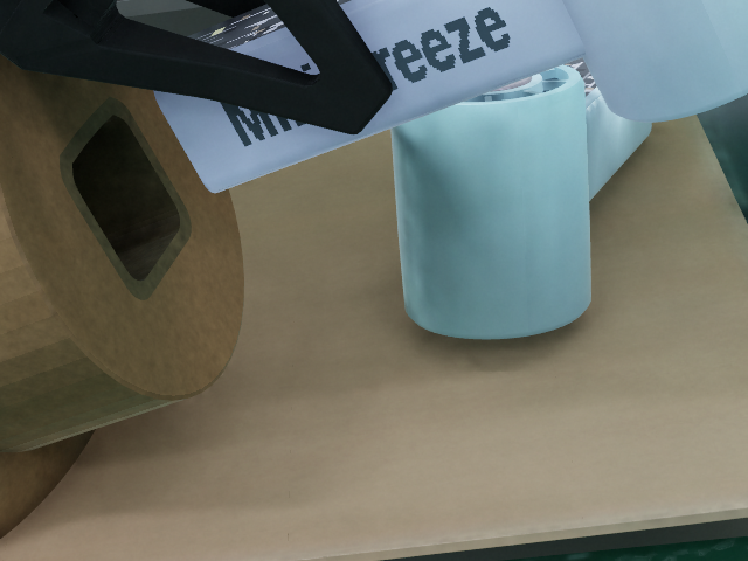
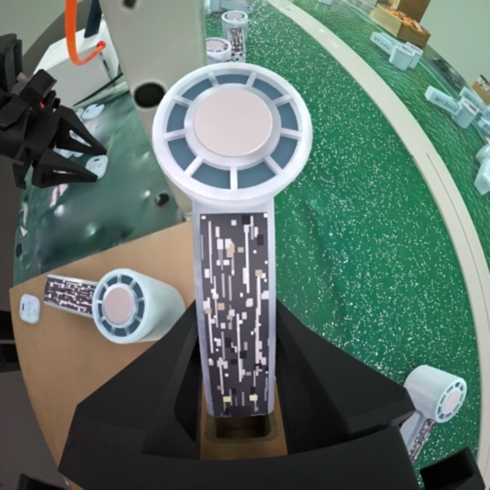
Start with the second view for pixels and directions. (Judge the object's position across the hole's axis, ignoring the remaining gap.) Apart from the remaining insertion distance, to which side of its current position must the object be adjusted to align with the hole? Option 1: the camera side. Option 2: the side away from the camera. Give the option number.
2
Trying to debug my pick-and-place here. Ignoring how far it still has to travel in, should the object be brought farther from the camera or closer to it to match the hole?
Farther
